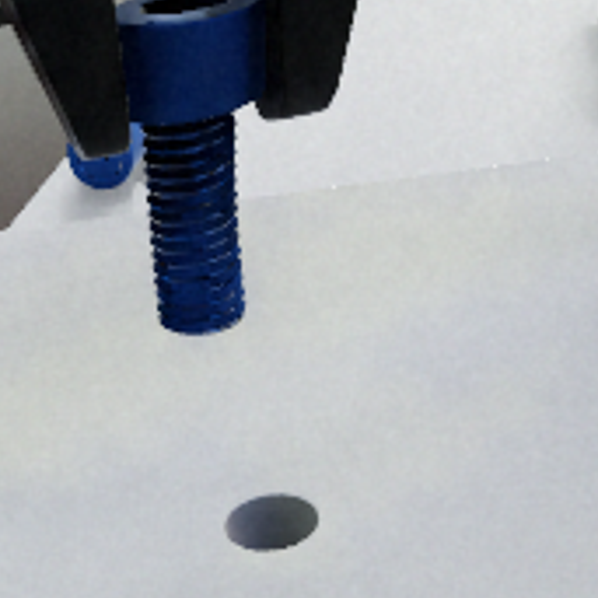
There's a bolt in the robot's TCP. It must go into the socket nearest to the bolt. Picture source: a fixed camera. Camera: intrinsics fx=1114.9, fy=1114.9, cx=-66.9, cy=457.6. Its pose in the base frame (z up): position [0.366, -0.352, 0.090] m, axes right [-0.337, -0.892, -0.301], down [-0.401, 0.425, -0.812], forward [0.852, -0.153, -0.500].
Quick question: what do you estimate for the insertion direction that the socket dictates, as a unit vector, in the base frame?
[0.00, 0.00, -1.00]
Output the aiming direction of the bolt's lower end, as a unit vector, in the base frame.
[0.06, 0.10, -0.99]
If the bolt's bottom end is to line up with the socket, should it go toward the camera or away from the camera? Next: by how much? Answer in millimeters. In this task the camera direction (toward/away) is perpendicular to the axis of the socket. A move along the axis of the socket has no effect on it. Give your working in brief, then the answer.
Lower end at (201, 318), socket at (270, 521)
Gap along the axis ≈ 21.6 mm
Pushed straight in, it lands at (240, 504)
Its miss has a component of 21.9 px away from the camera
Scale that way ≈ 6.03 px/mm
Offset = 21.9 / 6.03 = 3.6 mm
=> 3.6 mm toward
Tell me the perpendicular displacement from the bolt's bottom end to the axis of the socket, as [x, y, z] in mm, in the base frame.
[-4.4, -0.6, 0.0]
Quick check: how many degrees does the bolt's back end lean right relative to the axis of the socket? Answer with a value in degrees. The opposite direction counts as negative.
7
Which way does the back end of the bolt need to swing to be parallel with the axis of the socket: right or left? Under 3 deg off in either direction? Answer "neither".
left
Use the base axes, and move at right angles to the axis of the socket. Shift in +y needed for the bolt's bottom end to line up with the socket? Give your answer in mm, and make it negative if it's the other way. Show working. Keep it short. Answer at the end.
Move right ≈ 2.6 mm, along [-0.47, -0.88, 0.00]
Move away from the camera ≈ -3.6 mm, along [0.88, -0.47, 0.00]
y: 2.6 × -0.88 + -3.6 × -0.47 = -0.6 mm
=> -0.6
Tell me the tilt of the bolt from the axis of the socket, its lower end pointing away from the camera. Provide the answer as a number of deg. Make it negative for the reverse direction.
0
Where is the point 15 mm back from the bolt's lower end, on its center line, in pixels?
(191, 161)
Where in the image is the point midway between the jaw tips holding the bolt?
(214, 133)
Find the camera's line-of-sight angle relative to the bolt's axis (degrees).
63
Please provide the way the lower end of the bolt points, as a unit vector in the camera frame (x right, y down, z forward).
[0.19, 0.83, 0.53]
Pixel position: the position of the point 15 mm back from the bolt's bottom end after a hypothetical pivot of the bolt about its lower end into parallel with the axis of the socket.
(170, 165)
